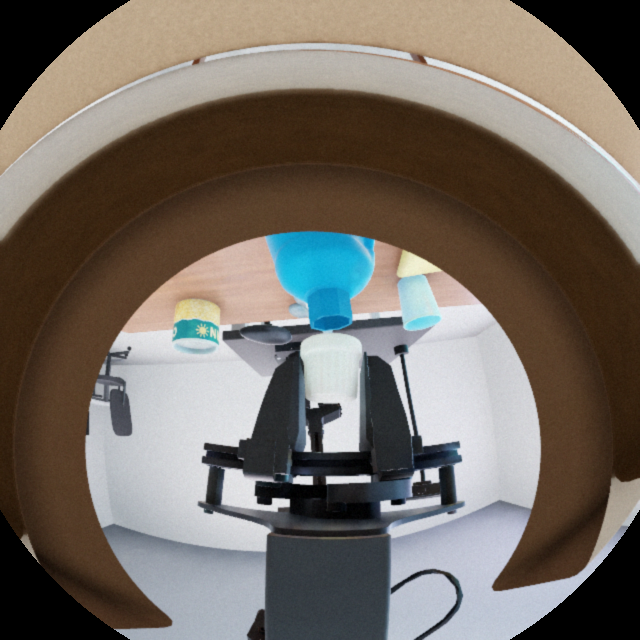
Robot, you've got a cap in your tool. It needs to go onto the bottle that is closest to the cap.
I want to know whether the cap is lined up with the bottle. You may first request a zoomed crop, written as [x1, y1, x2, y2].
[270, 280, 430, 440]
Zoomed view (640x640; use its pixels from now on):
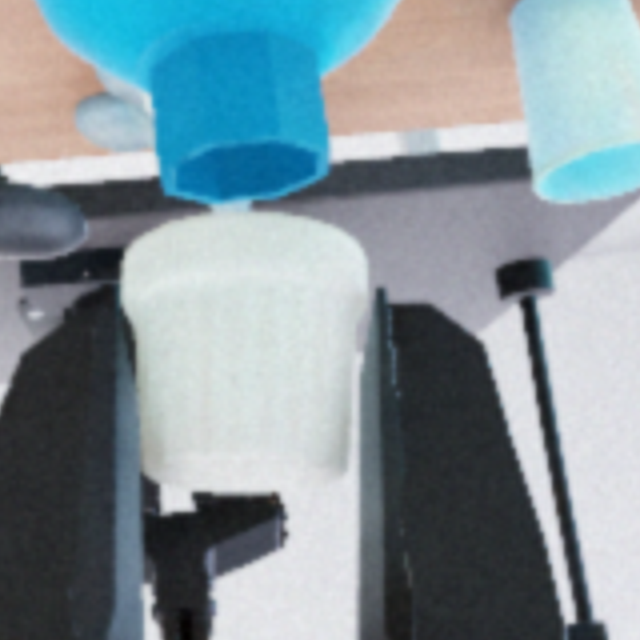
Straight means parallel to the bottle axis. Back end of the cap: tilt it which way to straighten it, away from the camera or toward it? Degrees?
Away from the camera, 6°
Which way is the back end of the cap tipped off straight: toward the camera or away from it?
The back end is tipped toward the camera.
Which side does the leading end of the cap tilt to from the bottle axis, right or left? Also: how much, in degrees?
Right, 6 degrees
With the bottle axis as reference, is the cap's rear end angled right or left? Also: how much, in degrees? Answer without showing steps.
Left, 6 degrees
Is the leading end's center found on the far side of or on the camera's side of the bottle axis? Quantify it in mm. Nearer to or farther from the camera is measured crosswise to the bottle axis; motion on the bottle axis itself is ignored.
Camera's side, 2.8 mm
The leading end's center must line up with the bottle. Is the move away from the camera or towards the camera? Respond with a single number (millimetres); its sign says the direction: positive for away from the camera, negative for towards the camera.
2.8
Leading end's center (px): (244, 258)
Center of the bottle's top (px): (245, 172)
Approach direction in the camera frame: [-0.10, -0.92, 0.38]
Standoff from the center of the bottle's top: 10.9 mm
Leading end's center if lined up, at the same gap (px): (256, 264)
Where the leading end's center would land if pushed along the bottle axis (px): (233, 165)
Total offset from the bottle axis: 3.0 mm
